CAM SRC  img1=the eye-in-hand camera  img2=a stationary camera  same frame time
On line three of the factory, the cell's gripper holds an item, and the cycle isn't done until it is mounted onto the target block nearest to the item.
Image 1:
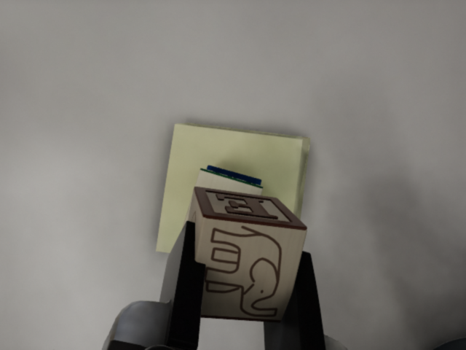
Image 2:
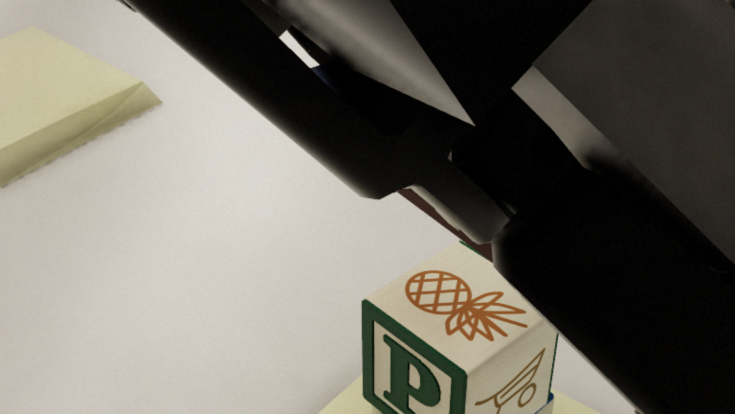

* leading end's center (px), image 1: (228, 232)
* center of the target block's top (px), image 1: (222, 209)
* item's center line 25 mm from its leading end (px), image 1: (243, 264)
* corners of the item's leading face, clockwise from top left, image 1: (193, 185), (277, 197), (260, 275), (179, 267)
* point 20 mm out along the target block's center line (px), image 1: (218, 213)
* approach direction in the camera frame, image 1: [0.04, 0.01, 1.00]
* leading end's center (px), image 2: (483, 169)
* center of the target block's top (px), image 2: (461, 301)
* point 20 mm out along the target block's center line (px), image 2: (466, 223)
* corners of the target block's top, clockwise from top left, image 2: (359, 298), (459, 237), (564, 303), (465, 375)
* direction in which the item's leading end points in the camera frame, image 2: [-0.06, 0.58, 0.82]
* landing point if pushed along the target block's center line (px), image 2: (472, 323)
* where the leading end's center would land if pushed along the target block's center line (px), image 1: (232, 220)
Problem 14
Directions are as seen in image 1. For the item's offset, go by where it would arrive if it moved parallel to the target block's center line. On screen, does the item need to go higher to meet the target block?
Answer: Yes
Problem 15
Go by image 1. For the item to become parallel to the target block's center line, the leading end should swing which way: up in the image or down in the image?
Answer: down
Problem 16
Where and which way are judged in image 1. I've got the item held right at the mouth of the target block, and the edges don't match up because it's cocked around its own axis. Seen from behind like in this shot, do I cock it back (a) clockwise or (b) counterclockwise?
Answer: a
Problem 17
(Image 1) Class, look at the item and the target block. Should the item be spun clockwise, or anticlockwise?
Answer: clockwise
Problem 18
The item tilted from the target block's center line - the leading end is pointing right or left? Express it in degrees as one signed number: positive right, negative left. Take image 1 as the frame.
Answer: -13
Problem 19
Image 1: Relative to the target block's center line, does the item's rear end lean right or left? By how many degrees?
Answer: right, 13°
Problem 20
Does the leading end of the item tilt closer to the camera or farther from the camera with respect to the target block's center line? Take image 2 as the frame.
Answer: farther
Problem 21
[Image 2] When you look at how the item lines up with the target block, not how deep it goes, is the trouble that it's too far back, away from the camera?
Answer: No
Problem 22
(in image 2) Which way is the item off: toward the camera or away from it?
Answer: Toward the camera, 6.6 mm.
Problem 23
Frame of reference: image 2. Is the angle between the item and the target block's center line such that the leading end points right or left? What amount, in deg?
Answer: left, 6°
